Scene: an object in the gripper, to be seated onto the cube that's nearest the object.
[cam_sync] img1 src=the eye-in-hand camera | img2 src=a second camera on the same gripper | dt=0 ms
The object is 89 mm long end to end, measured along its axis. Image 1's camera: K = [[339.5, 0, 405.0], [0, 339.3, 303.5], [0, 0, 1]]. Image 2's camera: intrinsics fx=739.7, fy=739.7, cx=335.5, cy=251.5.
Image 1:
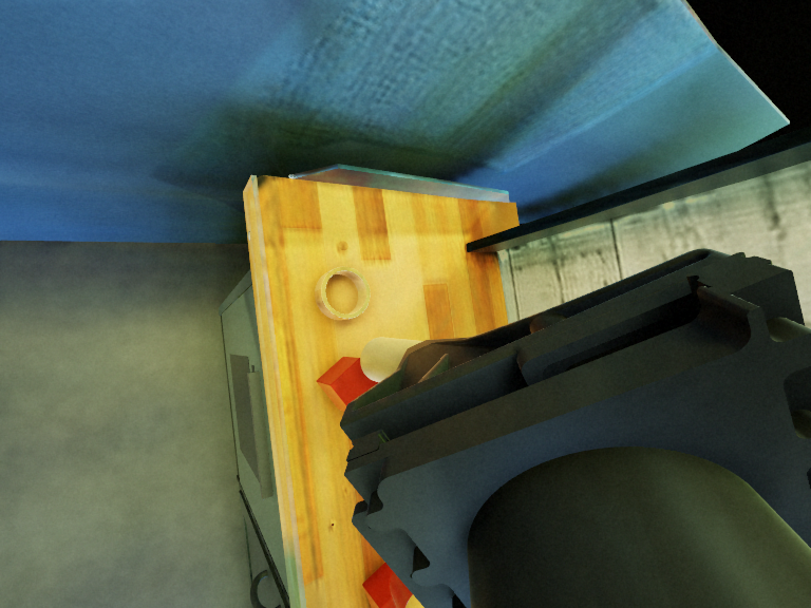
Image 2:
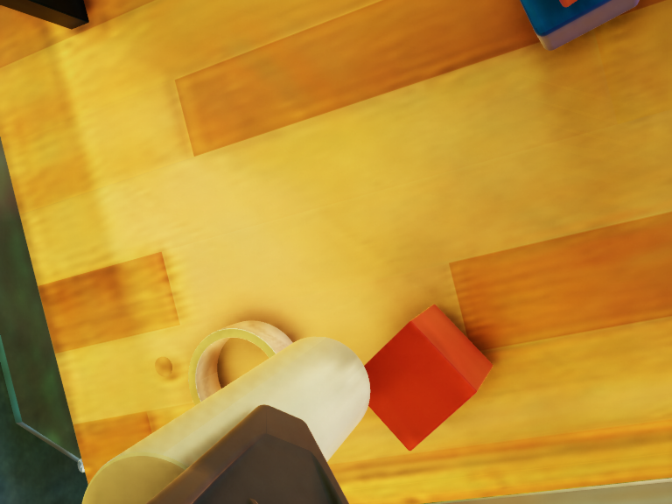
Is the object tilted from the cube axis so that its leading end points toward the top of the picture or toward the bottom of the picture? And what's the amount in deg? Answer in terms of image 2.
Up, 0.6°
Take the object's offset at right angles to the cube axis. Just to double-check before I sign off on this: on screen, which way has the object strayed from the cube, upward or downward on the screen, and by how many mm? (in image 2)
Upward, 3.8 mm
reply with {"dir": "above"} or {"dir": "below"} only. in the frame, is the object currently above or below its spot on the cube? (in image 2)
{"dir": "above"}
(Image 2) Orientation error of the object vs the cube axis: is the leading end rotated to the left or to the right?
Left
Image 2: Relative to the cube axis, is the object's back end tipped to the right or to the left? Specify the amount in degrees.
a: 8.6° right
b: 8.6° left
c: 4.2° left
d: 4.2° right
d
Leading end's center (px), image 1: [379, 358]
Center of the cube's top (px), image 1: [357, 386]
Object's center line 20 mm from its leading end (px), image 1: [395, 362]
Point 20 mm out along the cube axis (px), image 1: [371, 389]
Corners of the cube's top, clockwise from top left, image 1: [329, 385], [360, 357], [383, 387], [355, 417]
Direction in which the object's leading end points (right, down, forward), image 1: [-0.53, 0.04, 0.85]
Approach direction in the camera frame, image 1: [-0.55, 0.11, 0.83]
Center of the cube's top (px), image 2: [409, 387]
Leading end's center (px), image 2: [321, 386]
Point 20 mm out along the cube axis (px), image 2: [389, 406]
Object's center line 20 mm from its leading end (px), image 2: [296, 408]
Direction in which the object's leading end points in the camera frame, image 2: [0.29, -0.11, 0.95]
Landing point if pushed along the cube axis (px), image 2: [347, 368]
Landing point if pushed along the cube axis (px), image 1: [365, 358]
